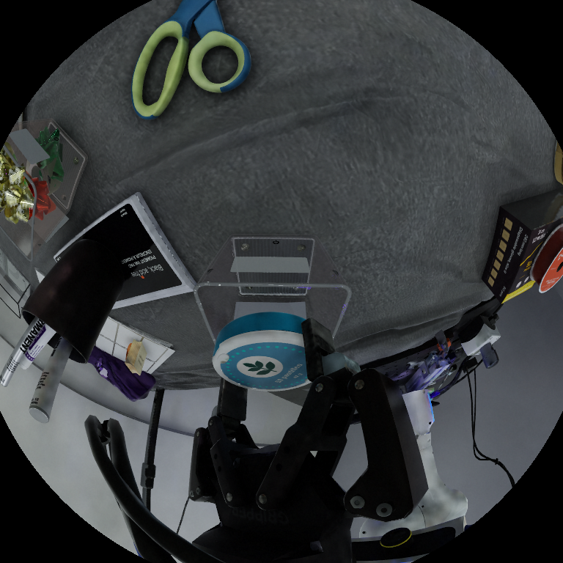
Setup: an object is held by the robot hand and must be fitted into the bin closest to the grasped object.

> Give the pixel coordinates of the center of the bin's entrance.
(272, 332)
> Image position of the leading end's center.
(270, 345)
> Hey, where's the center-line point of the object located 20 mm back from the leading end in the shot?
(270, 370)
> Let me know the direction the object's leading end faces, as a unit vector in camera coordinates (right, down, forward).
[-0.04, -0.62, 0.78]
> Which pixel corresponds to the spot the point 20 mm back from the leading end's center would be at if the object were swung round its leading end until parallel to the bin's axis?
(270, 371)
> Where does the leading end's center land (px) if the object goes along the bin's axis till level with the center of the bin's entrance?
(270, 331)
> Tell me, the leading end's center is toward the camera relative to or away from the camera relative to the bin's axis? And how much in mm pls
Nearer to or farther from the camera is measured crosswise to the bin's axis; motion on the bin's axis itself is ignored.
Toward, 0.5 mm
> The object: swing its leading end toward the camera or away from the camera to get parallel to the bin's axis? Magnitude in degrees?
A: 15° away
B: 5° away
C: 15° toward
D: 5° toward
D
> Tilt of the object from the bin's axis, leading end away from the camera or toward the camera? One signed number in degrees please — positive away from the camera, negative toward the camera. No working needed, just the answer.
+5
